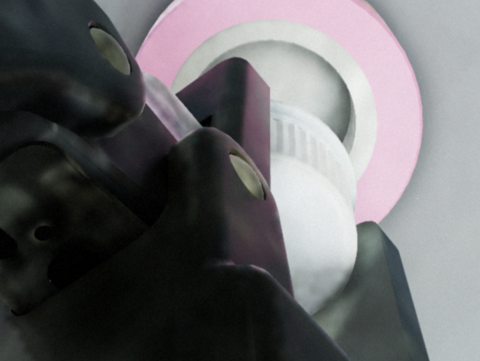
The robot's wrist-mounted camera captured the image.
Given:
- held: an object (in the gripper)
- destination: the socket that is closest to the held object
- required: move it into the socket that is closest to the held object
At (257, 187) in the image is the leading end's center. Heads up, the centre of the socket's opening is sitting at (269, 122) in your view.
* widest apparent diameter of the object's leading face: 195 px
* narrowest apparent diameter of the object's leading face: 175 px
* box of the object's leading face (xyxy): [161, 96, 355, 273]
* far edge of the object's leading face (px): (258, 273)
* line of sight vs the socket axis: 16 degrees
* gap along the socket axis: 32 mm
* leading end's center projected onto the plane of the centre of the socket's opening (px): (257, 123)
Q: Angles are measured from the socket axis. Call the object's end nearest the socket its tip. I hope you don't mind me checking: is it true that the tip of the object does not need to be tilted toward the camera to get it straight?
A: Yes
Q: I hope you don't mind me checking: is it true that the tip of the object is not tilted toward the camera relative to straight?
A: No
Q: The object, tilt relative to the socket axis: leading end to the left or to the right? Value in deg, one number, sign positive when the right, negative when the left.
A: +1
